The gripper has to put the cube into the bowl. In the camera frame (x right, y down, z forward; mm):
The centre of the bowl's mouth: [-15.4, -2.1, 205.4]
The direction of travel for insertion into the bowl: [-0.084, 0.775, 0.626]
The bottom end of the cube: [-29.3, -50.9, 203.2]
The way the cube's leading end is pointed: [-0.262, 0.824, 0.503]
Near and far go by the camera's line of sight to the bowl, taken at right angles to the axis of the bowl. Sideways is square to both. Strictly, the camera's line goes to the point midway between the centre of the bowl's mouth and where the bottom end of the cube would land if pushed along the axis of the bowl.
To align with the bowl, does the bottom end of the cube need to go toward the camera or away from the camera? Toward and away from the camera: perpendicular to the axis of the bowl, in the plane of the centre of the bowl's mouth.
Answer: Toward

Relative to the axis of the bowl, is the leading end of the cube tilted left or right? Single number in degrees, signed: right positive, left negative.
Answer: -10.9

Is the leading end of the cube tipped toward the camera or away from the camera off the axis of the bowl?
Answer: Toward

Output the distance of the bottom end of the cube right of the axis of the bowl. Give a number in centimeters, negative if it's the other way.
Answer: -1.50
